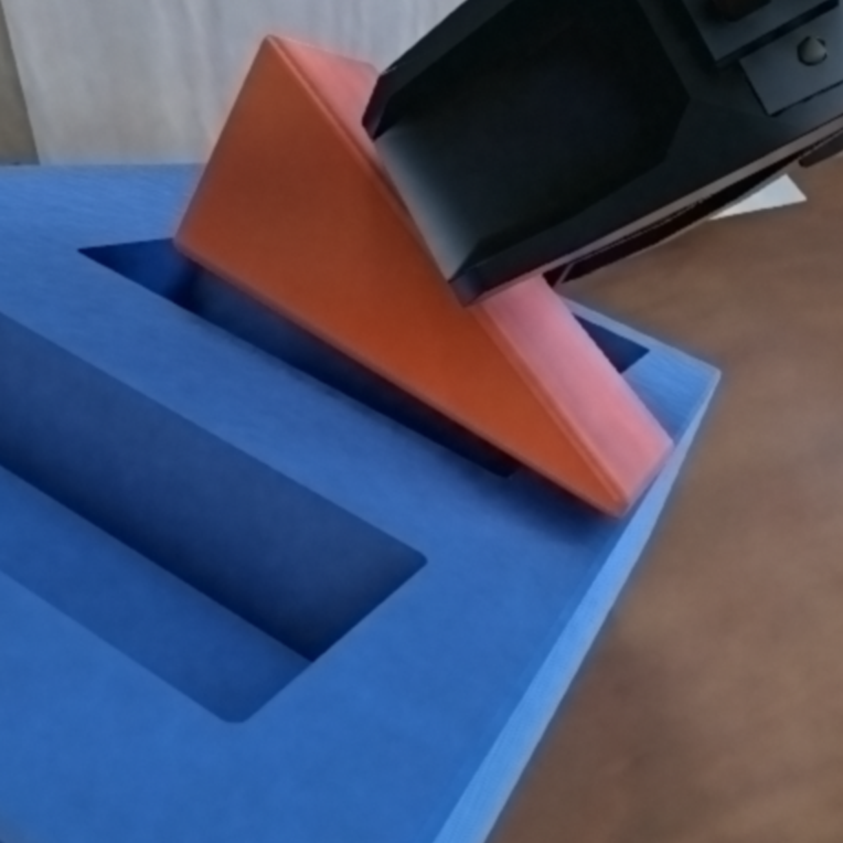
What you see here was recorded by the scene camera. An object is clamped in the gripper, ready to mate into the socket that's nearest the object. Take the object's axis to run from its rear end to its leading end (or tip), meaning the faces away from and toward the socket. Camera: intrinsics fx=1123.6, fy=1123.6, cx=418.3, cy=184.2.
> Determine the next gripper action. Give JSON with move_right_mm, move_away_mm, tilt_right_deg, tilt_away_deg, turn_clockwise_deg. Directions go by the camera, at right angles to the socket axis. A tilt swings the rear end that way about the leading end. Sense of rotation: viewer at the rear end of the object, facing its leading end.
{"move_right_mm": -11.0, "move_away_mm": 8.2, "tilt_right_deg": -5, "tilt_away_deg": -1, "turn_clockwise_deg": 0}
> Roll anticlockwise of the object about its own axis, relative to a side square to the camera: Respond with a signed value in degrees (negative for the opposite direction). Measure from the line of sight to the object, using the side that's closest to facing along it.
-14
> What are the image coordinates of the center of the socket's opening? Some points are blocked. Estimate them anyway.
[334, 336]
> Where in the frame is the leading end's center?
[424, 358]
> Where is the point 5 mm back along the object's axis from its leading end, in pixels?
[443, 320]
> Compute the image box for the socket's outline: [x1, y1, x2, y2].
[72, 232, 578, 482]
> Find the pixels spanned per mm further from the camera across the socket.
2.5
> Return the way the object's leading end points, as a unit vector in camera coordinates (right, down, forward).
[-0.43, 0.89, 0.15]
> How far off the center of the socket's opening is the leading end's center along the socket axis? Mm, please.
4 mm
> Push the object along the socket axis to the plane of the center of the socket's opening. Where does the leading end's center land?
[412, 390]
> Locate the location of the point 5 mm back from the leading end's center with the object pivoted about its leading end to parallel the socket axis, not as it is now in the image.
[440, 319]
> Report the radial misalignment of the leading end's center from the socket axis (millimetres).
14
